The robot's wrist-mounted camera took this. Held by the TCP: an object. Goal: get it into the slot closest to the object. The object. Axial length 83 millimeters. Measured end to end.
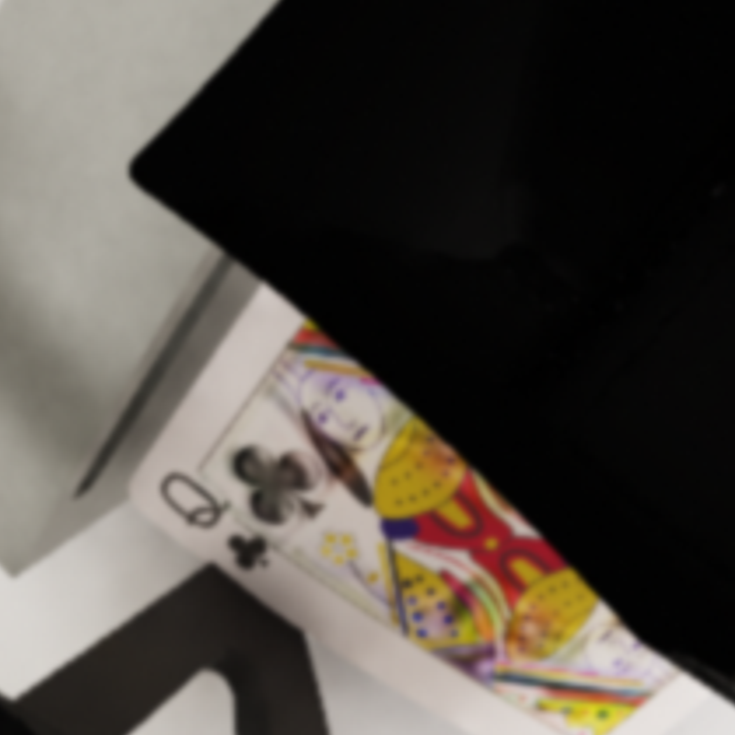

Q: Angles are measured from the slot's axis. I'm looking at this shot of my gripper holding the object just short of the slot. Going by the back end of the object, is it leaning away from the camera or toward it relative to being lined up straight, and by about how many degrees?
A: Away from the camera, 6.7°
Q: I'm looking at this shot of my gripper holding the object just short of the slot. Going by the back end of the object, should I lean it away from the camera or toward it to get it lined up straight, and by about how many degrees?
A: Toward the camera, 6.7°
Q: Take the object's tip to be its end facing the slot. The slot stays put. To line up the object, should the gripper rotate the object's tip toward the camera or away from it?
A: Rotate the tip 6.7° away from the camera.
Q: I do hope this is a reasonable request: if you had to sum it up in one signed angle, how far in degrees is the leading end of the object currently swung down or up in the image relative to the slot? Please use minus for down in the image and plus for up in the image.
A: -1.9°
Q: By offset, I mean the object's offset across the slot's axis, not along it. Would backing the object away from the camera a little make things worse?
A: Yes
